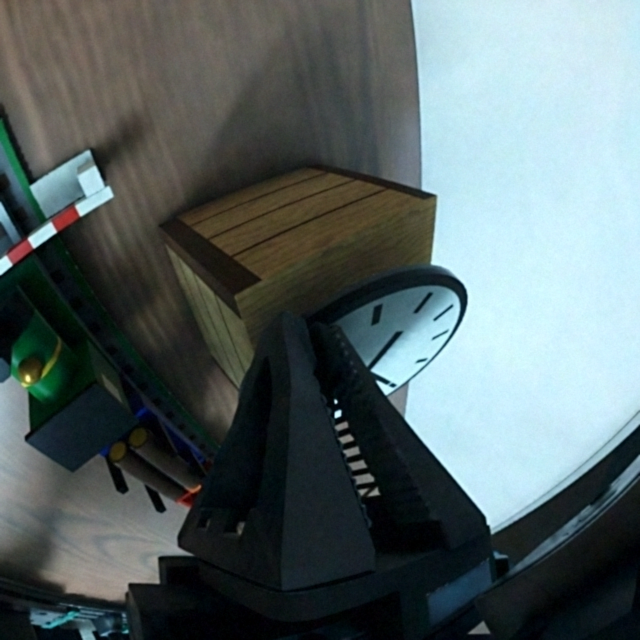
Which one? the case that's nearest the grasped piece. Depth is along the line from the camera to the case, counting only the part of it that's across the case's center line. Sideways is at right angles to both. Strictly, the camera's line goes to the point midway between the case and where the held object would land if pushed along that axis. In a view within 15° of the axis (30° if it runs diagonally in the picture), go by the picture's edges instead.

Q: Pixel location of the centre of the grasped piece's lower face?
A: (359, 361)
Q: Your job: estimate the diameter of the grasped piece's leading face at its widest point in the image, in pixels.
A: 254 px
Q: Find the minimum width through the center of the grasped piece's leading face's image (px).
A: 107 px
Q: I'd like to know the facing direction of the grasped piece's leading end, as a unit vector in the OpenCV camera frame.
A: [-0.44, -0.73, 0.53]
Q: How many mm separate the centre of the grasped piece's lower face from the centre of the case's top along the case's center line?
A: 23.2 mm
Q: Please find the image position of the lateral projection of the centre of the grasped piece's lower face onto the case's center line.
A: (390, 352)
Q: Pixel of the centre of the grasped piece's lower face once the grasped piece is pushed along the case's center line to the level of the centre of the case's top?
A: (330, 339)
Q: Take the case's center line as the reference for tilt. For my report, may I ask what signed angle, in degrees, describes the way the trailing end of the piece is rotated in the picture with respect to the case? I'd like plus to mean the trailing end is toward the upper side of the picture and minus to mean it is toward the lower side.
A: -20°
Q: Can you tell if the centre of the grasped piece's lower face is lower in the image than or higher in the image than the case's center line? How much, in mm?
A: Lower, 14.4 mm
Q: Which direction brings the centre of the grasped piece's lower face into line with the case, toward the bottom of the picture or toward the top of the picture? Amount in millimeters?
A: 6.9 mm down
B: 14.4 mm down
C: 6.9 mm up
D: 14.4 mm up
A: D
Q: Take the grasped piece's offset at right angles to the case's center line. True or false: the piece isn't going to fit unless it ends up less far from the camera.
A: False
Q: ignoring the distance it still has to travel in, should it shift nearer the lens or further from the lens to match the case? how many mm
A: further from the lens, 25.6 mm
